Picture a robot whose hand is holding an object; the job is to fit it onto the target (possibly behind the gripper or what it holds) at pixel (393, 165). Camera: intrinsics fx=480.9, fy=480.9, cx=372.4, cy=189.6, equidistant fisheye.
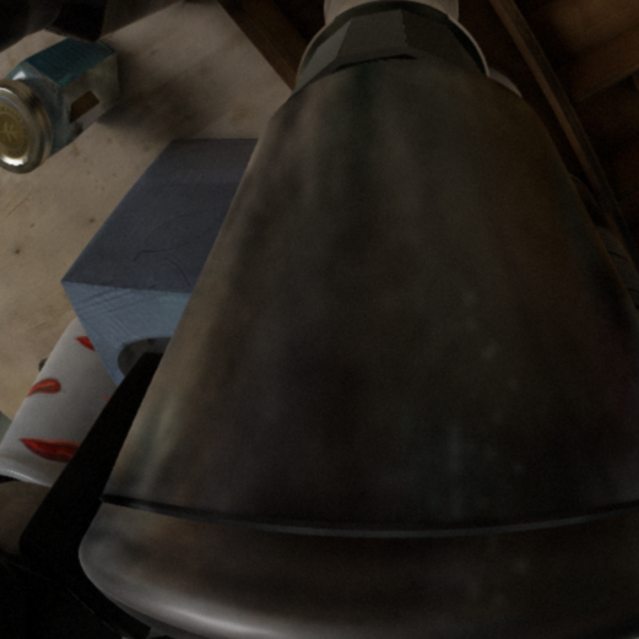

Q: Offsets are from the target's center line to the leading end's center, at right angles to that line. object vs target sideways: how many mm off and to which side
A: 1.8 mm, right

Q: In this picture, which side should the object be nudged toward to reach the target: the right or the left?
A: It should be nudged toward the left.

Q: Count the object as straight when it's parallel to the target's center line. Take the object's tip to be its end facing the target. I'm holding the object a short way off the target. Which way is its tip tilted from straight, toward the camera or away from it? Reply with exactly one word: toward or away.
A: toward
